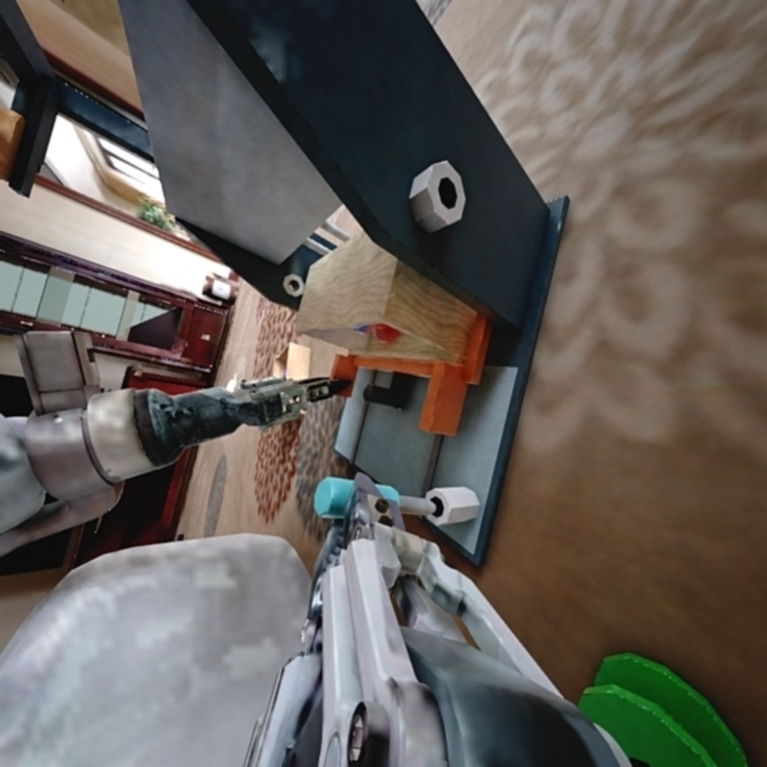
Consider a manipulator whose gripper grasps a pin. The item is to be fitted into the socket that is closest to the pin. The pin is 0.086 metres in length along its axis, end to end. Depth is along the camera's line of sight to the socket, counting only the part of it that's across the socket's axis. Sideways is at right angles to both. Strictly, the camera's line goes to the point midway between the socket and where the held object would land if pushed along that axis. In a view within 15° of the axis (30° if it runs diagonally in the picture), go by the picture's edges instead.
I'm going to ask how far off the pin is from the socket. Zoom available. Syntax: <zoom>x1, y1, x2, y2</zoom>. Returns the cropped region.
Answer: <zoom>370, 450, 470, 550</zoom>
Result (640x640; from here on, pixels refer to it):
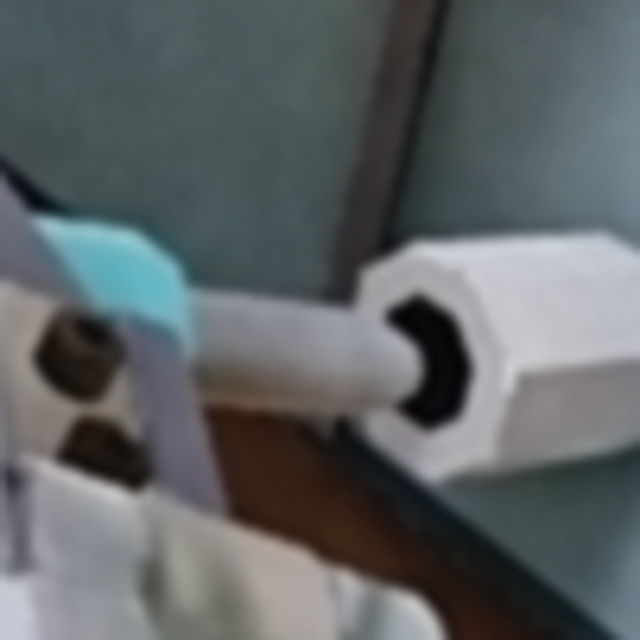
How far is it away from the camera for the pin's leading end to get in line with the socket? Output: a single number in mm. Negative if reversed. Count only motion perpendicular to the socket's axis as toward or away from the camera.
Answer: 1.7
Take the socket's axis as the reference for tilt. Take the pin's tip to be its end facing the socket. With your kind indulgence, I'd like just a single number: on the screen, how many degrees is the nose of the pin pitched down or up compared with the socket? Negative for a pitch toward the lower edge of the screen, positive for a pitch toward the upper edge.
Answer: -7°
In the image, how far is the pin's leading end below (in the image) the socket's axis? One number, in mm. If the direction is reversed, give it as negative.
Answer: 0.3
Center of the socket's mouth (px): (423, 362)
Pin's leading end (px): (404, 367)
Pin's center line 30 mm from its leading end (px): (208, 347)
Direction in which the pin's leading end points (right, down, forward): [0.75, 0.34, 0.57]
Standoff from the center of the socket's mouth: 5.2 mm
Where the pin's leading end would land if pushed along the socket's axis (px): (435, 364)
